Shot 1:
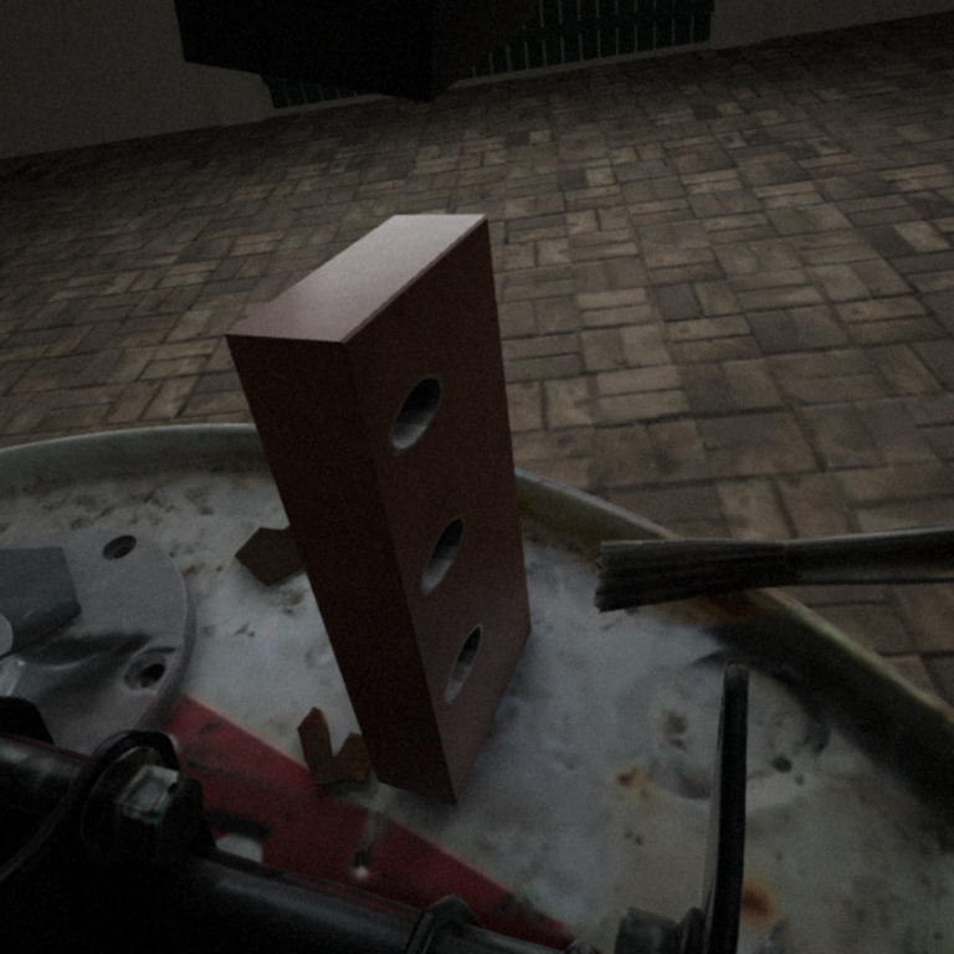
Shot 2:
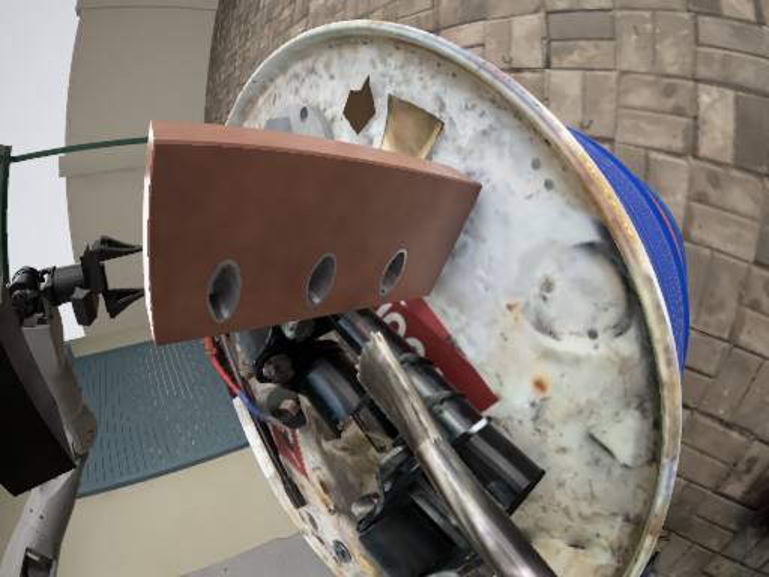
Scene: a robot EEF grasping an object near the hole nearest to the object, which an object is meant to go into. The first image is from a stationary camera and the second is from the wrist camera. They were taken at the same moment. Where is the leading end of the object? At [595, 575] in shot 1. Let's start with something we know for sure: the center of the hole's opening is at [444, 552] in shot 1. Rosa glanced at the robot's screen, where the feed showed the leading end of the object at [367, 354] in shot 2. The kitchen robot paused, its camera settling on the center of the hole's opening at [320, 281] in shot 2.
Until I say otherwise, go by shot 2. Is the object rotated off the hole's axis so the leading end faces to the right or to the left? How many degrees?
right, 5.6°

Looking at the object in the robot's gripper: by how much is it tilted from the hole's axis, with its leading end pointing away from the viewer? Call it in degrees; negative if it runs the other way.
11.9

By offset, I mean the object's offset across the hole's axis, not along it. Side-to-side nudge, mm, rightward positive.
3.1 mm

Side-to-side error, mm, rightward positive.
-3.1 mm

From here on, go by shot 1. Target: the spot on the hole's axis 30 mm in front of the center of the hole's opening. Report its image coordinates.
[597, 579]

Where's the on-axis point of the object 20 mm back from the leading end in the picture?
[715, 570]

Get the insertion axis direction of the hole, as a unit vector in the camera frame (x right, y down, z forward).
[-0.92, -0.13, 0.36]

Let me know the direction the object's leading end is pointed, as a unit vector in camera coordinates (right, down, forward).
[-0.90, 0.10, 0.42]

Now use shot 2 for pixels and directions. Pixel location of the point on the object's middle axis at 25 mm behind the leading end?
[415, 428]

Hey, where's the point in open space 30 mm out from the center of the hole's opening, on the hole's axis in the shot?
[376, 347]

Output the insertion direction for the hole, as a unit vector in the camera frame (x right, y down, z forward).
[-0.60, -0.59, 0.55]

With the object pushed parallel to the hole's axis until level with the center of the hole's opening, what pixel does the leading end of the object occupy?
[312, 286]

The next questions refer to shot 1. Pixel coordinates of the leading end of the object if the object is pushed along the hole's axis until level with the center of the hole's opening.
[438, 547]

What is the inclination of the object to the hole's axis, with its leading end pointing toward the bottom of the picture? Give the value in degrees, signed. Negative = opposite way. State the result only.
11.9

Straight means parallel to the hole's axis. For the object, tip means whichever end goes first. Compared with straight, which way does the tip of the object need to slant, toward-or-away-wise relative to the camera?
Toward the camera

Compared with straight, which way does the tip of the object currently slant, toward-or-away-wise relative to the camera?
Away from the camera

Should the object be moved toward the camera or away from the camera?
away from the camera

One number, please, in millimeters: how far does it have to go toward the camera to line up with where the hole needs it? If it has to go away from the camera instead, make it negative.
-3.1 mm
